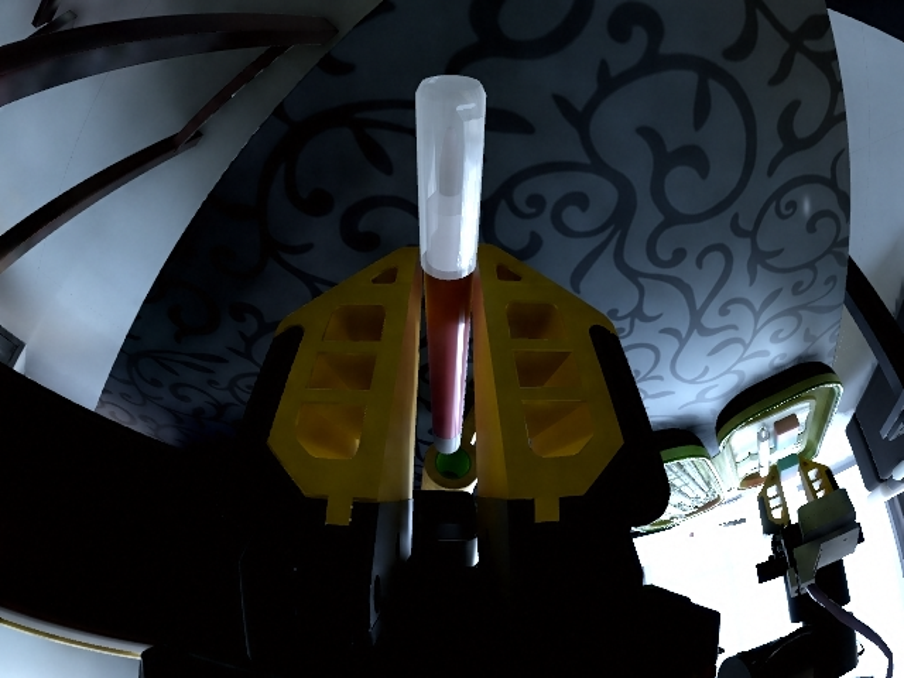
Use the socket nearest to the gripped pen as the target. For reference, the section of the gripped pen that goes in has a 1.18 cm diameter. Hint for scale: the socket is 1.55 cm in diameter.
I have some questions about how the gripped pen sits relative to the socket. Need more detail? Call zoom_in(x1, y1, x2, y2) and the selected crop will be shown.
zoom_in(360, 350, 510, 500)
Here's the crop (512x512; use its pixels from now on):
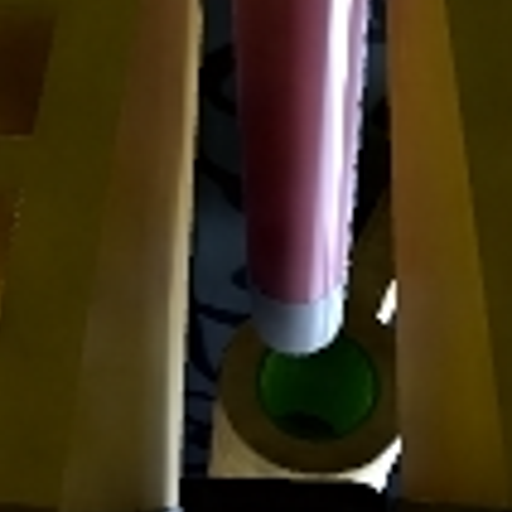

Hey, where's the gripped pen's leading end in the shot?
(296, 316)

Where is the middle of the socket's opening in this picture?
(317, 383)

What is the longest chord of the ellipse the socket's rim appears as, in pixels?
112

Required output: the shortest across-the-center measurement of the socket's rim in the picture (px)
101

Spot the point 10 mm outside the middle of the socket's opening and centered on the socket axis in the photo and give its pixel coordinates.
(324, 355)

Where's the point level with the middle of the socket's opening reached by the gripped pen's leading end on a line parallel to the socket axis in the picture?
(283, 382)

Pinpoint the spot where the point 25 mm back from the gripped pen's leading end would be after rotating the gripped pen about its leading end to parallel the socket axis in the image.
(314, 220)

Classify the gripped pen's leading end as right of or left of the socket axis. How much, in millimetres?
4.6 mm left

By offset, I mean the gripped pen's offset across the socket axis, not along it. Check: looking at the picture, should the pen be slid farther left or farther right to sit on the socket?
Farther right

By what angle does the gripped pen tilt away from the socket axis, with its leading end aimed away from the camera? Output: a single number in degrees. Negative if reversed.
1

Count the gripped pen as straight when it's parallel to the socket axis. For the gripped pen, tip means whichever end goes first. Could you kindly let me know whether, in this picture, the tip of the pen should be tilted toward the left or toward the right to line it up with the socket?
The tip should be tilted toward the left.
